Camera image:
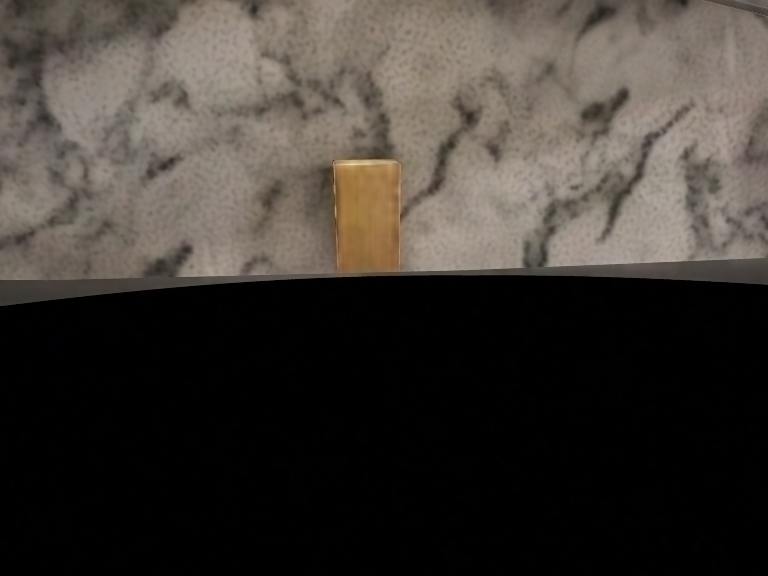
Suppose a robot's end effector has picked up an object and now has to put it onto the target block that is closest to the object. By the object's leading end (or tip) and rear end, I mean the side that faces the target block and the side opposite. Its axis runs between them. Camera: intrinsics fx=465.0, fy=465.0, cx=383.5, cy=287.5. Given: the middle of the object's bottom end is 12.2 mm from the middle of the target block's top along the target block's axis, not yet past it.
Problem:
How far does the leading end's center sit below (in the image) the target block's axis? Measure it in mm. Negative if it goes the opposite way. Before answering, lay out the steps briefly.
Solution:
Leading end at (365, 249), target block at (363, 243)
Gap along the axis ≈ 12.2 mm
Pushed straight on, it lands at (364, 247)
Its miss has a component of 4.2 px down in the image
Scale that way ≈ 2.22 px/mm
Offset = 4.2 / 2.22 = 1.9 mm
=> 1.9
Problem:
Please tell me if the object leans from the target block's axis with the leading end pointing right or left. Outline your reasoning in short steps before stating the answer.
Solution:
Leading end at (365, 249)
10 mm back along its center line: (368, 256)
If it were straight, that would be at (366, 250)
The difference has a component of 2.0 px right
At about 2.47 px/mm, that's 2.0 / 2.47 = 0.8 mm
Its rear end leans asin(0.8 / 10) = 5° that way, so its leading end points left
=> Left
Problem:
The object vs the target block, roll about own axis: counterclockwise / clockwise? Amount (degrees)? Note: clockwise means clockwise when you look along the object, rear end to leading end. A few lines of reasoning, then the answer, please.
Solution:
Across its leading end, its midline runs from (336, 250) to (393, 248)
Matched to the target block, that would run from (336, 250) to (393, 247)
So it's rolled about 1° clockwise
=> Clockwise, 1°
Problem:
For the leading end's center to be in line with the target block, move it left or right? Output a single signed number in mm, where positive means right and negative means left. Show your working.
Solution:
Leading end at (365, 249), target block at (363, 243)
Gap along the axis ≈ 12.2 mm
Pushed straight on, it lands at (364, 247)
Its miss has a component of 1.4 px right
Scale that way ≈ 2.22 px/mm
Offset = 1.4 / 2.22 = 0.6 mm
=> -0.6
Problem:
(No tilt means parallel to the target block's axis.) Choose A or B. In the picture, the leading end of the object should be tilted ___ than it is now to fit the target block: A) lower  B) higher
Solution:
A
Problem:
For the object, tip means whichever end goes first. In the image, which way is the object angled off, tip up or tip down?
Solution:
Tip up
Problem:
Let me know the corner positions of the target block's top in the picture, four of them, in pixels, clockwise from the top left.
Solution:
(331, 159), (388, 157), (393, 323), (339, 325)
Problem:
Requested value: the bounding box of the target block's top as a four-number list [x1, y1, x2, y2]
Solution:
[331, 157, 393, 325]
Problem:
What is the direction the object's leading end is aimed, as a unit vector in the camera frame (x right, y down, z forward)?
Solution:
[-0.14, -0.36, 0.92]
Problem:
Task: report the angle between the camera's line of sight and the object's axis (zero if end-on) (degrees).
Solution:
18°
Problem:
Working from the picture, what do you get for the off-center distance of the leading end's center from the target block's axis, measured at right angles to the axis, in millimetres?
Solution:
2.0 mm
